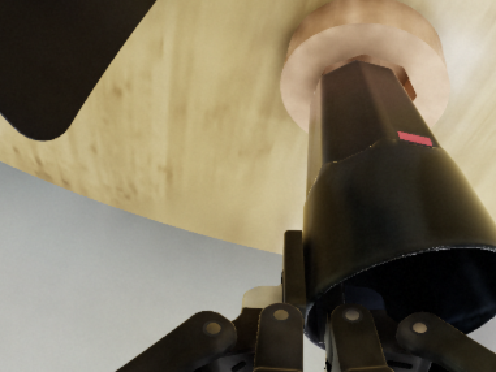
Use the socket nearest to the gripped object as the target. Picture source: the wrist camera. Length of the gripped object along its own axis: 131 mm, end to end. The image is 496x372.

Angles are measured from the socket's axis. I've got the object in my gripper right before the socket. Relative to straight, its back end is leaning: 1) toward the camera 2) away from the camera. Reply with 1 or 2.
1
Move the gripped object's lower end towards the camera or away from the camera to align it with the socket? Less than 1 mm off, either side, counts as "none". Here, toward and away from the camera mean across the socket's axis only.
Away
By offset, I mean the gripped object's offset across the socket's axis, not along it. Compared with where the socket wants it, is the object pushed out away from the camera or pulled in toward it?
Pulled in
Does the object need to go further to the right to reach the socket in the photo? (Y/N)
Y
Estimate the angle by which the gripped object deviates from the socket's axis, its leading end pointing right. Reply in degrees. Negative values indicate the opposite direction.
-10
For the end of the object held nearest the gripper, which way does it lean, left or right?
right
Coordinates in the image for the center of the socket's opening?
(364, 95)
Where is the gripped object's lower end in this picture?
(357, 100)
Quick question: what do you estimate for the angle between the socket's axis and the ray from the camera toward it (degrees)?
42
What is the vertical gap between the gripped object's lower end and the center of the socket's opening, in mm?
7.8
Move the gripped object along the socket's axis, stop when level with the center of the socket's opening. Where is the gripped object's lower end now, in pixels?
(357, 91)
